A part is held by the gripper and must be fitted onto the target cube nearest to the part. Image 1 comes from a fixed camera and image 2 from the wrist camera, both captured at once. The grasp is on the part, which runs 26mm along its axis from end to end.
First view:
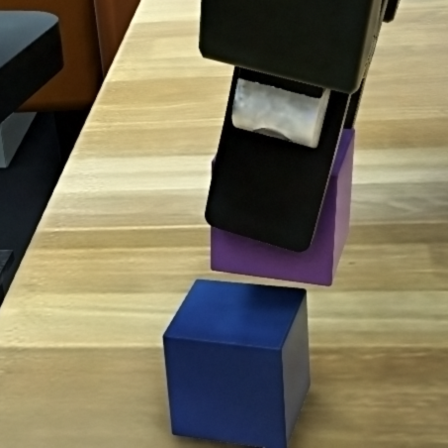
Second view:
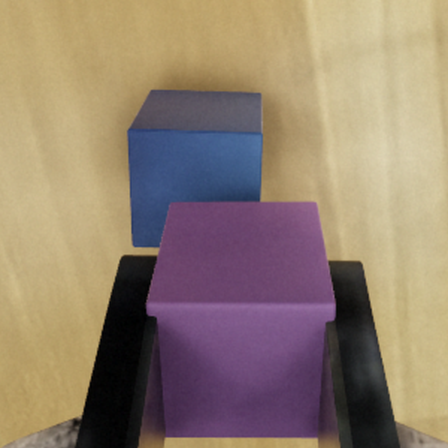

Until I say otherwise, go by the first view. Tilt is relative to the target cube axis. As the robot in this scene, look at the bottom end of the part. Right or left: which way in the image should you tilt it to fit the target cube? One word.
right

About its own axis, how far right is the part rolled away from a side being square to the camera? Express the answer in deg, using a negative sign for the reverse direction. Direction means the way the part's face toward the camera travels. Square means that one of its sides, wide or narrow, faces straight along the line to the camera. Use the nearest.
-10

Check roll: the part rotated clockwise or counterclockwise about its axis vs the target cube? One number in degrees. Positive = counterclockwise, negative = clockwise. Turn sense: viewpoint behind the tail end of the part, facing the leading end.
2

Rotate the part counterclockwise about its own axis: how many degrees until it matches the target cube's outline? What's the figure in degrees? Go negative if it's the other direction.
-2

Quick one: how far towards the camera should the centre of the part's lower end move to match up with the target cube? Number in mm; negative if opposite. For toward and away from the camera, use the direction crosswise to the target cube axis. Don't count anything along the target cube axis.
7.5
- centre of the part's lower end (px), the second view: [244, 260]
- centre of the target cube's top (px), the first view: [235, 310]

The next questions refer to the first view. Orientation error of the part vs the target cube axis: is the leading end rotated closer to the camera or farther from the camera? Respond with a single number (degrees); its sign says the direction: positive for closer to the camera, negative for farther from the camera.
-1
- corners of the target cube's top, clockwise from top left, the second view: [125, 128], [264, 132], [259, 253], [130, 248]
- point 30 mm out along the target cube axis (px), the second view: [173, 290]
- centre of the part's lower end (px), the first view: [281, 251]
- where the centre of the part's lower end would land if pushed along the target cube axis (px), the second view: [245, 231]
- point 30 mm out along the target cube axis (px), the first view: [227, 183]
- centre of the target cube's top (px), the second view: [194, 193]
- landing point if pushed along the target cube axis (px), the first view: [283, 291]

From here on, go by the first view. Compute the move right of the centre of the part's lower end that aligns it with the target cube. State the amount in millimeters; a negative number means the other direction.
-10.4

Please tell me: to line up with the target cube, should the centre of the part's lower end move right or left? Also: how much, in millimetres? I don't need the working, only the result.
10.4 mm left
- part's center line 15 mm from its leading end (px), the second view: [243, 321]
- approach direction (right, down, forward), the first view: [0.11, 0.92, 0.38]

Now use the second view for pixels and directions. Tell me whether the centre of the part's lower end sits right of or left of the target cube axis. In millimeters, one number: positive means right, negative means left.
10.7

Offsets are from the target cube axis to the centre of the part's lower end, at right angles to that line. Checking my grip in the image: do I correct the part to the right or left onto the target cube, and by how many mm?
Left, 10.7 mm
